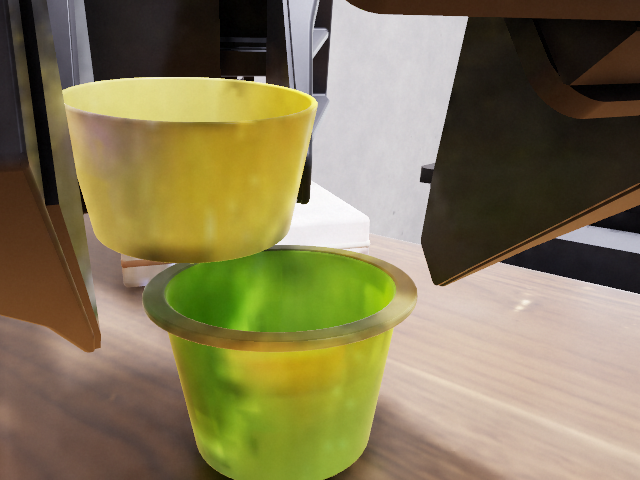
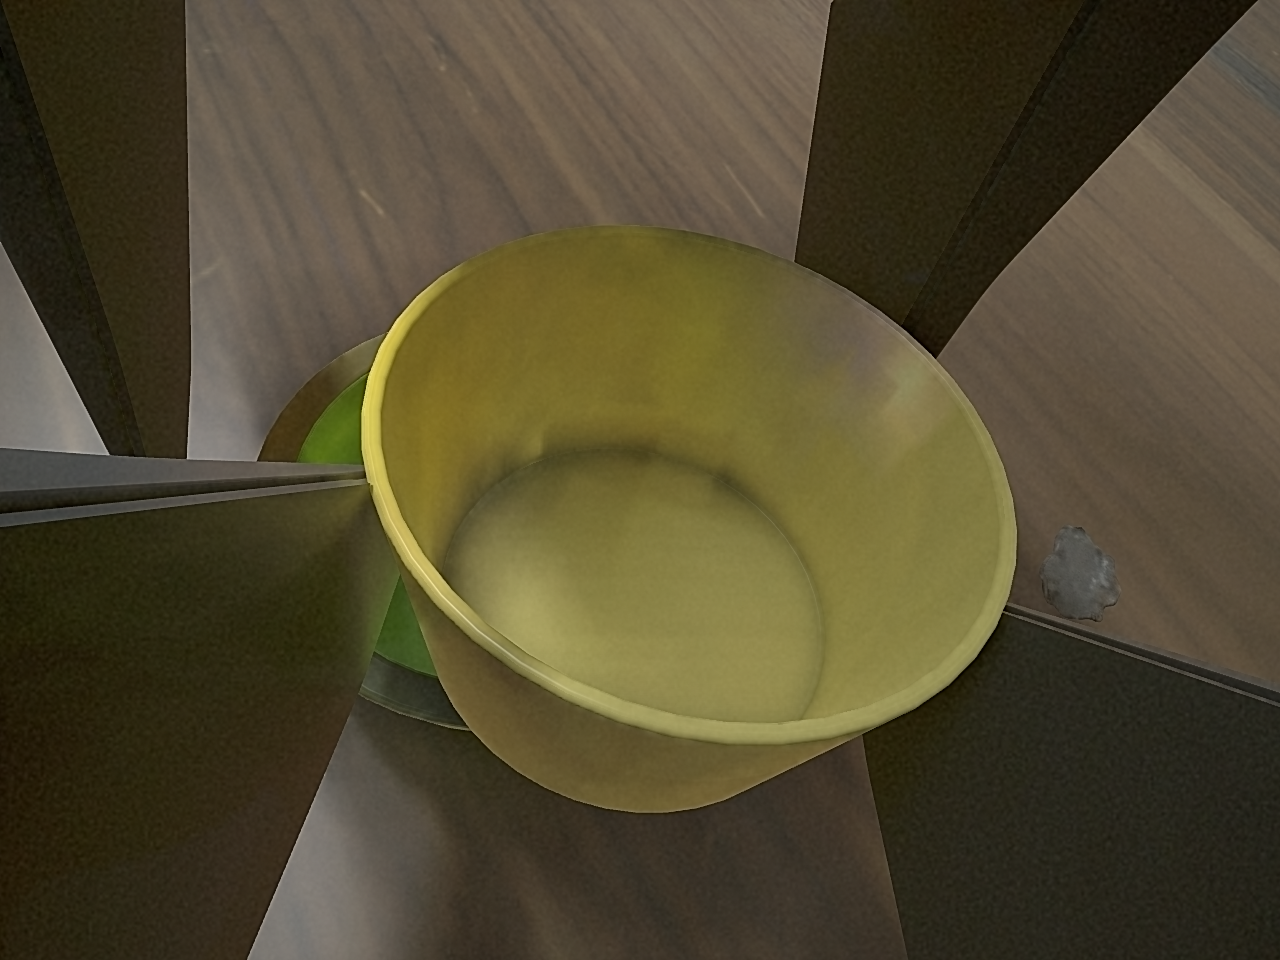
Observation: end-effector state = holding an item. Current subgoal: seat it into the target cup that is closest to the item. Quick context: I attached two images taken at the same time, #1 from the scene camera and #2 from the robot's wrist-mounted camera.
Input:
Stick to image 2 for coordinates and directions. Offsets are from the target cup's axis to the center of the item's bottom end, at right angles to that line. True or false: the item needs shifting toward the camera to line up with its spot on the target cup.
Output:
False
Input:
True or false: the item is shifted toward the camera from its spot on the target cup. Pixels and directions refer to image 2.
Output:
True
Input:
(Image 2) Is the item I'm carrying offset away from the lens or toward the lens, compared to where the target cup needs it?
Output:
It's offset toward the lens.
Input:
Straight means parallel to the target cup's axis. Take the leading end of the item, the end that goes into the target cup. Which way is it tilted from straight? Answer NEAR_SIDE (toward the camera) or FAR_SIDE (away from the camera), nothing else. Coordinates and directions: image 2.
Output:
NEAR_SIDE
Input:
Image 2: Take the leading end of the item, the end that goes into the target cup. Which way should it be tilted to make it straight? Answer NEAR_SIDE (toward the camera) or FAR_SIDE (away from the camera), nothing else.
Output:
FAR_SIDE
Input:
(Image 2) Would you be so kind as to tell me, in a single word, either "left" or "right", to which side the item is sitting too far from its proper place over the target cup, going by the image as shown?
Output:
right
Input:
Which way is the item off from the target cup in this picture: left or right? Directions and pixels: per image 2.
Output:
right
